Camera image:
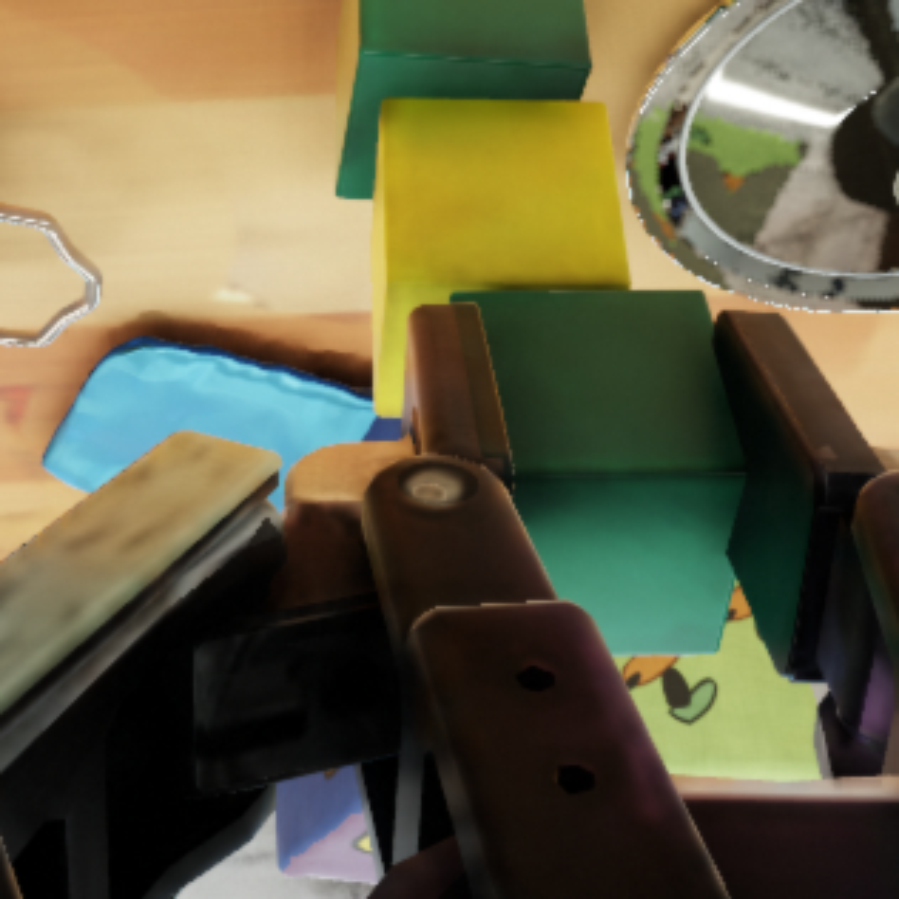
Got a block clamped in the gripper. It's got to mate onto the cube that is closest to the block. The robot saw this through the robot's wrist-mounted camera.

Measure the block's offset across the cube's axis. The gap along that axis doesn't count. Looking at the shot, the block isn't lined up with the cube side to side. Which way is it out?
Right
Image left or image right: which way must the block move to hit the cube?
Image left
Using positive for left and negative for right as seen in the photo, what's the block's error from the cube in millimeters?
-8.0 mm
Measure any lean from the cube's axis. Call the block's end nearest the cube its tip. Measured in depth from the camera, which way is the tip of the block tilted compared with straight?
Away from the camera
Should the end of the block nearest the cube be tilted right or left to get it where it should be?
right
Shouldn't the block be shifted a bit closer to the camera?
No
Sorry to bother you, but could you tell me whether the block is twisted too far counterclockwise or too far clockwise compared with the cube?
Counterclockwise
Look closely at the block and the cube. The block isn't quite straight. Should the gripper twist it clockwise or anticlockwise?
clockwise
